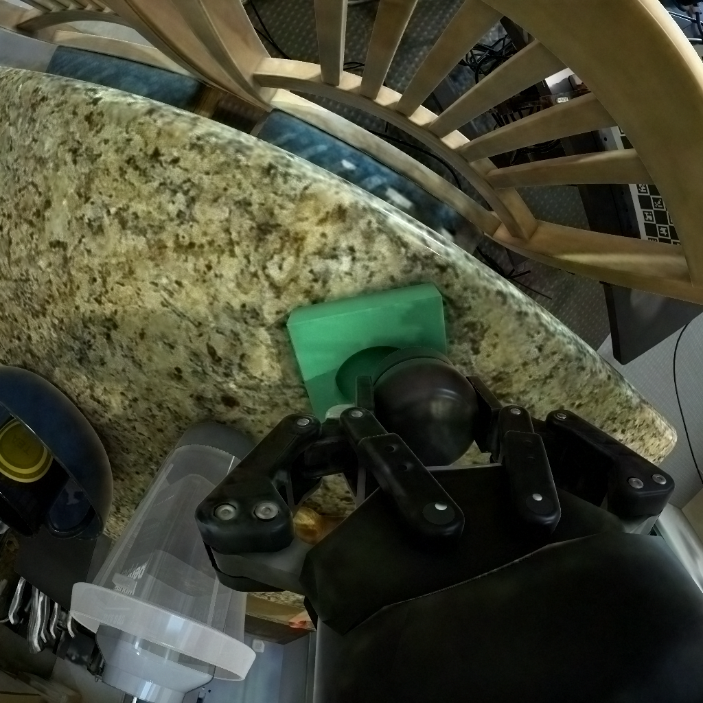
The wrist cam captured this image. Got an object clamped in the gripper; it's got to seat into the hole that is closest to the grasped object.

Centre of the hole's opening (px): (381, 388)
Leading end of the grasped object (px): (414, 387)
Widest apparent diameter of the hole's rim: 95 px
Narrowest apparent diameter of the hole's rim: 79 px
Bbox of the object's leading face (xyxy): [369, 345, 457, 425]
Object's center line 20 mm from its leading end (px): (420, 408)
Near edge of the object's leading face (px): (407, 346)
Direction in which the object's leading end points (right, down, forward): [0.01, -0.39, 0.92]

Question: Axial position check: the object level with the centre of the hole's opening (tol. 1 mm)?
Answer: No
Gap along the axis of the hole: 11.7 mm
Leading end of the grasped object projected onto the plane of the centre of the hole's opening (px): (411, 376)
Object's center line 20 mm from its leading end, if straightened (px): (420, 411)

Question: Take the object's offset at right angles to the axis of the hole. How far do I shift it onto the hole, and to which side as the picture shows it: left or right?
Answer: 17.4 mm to the left

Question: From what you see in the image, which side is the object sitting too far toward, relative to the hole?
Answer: The right

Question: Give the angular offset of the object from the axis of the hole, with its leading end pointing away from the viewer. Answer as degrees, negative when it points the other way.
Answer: 4.9

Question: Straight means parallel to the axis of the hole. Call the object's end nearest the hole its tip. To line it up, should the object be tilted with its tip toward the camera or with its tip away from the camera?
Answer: Tilt it 4.9° with its tip toward the camera.

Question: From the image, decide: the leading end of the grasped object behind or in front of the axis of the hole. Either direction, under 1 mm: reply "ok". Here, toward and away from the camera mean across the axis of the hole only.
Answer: In front

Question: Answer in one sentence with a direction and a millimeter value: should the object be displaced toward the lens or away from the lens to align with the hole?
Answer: It should be displaced 4.6 mm away from the lens.

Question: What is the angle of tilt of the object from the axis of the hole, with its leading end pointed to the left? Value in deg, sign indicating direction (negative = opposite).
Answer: 1.0
